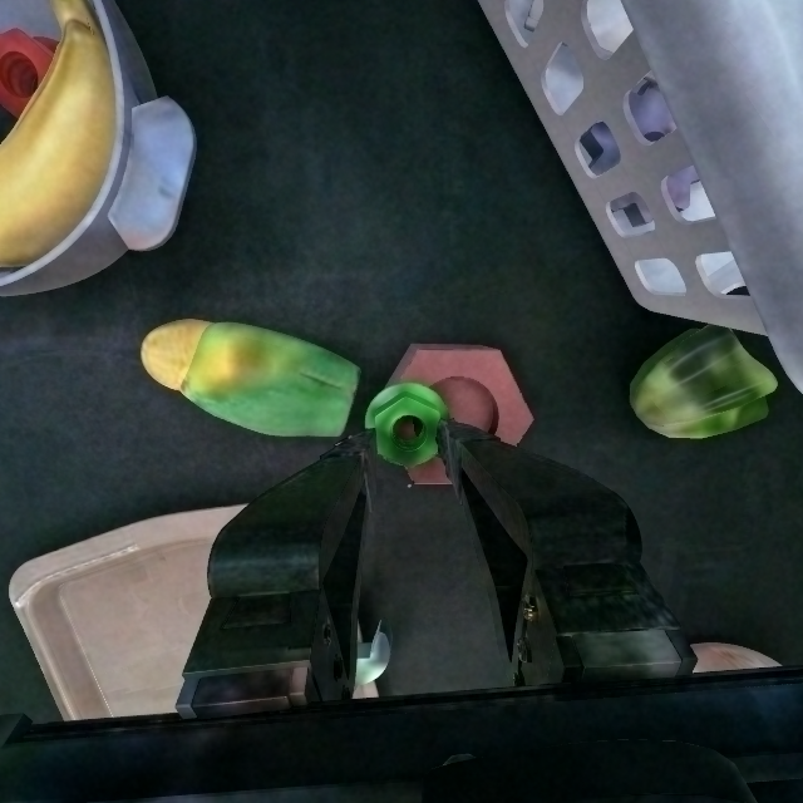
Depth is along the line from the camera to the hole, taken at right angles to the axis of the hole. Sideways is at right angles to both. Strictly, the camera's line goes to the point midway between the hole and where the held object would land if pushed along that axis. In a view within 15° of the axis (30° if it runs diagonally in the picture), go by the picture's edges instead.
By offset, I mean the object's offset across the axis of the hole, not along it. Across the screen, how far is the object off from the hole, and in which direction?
18 mm to the left
